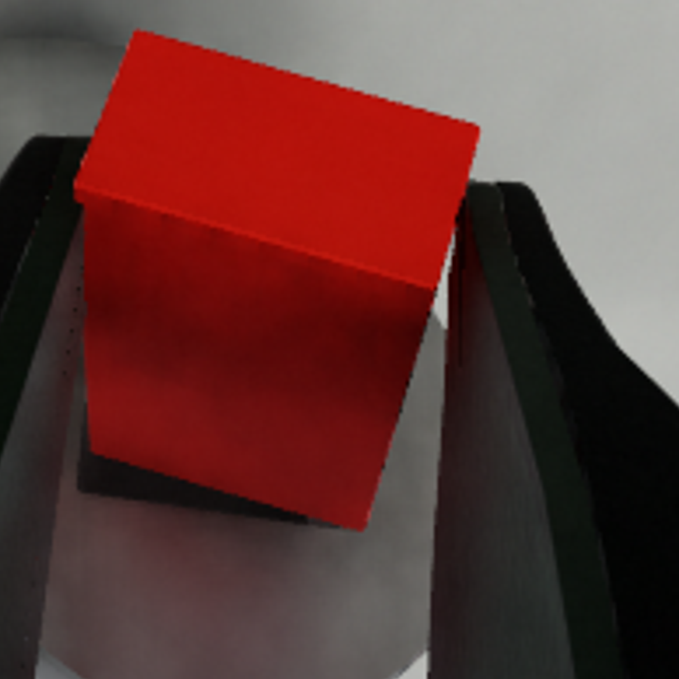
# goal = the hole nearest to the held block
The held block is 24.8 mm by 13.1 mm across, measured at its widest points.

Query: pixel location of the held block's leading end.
(247, 424)
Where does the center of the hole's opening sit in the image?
(226, 434)
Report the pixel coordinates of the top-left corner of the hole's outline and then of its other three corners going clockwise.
(90, 336), (364, 382), (361, 533), (75, 491)
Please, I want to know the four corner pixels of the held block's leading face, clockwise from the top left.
(136, 320), (402, 397), (364, 534), (88, 453)
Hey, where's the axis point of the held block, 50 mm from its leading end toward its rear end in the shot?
(281, 157)
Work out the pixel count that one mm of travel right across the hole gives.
10.8
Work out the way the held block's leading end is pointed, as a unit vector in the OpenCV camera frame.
[-0.09, 0.50, 0.86]
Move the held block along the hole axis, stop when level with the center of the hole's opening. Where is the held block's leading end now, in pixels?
(232, 442)
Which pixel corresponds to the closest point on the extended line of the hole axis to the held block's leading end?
(241, 417)
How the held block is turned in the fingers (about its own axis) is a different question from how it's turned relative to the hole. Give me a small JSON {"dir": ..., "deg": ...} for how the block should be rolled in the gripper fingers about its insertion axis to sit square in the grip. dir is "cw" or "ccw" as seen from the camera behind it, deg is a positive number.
{"dir": "ccw", "deg": 12}
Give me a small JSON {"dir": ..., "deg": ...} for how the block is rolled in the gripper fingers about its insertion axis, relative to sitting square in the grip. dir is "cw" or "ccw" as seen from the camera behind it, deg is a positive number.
{"dir": "cw", "deg": 12}
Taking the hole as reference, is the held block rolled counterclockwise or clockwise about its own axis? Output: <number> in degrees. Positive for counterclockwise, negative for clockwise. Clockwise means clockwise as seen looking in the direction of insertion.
-14
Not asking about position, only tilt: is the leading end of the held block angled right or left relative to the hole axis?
Right
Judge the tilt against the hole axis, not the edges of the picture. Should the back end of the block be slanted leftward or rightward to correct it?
It should be slanted rightward.
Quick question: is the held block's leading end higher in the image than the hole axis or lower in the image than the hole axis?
Lower
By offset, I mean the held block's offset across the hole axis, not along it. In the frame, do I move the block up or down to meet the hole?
up
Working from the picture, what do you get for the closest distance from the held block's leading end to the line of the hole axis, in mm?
0.9 mm
